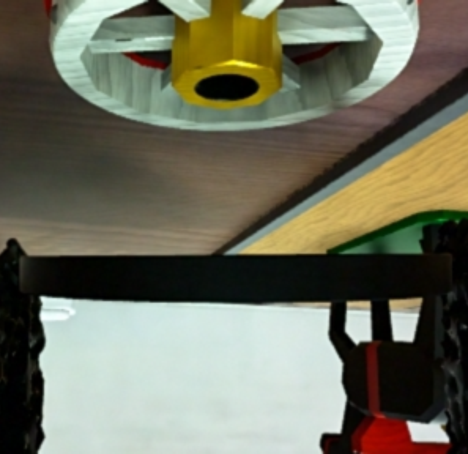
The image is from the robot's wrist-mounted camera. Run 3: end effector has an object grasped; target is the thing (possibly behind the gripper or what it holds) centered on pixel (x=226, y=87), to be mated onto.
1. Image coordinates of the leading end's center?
(225, 254)

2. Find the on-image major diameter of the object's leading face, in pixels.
430

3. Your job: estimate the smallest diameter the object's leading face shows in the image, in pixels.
5

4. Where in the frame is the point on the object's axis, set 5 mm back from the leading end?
(226, 282)

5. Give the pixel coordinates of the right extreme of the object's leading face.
(439, 253)

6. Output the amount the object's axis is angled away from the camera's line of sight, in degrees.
90.0

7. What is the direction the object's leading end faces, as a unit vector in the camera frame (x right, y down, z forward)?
[-0.01, -1.00, 0.04]

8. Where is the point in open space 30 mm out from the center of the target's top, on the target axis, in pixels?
(225, 247)

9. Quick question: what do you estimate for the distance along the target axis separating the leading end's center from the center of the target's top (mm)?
30.9

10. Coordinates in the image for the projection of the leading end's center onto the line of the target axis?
(225, 252)

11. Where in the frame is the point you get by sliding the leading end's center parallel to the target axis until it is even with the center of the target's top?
(226, 92)

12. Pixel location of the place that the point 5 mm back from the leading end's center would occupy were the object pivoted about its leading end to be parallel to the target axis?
(225, 282)

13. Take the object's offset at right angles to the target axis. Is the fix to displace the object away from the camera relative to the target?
No

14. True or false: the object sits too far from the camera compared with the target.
True

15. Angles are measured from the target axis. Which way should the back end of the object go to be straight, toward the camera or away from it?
Toward the camera, by 10.3°.

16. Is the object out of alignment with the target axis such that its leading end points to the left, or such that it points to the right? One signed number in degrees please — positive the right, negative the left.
-0.9

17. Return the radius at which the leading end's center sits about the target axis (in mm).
2.0
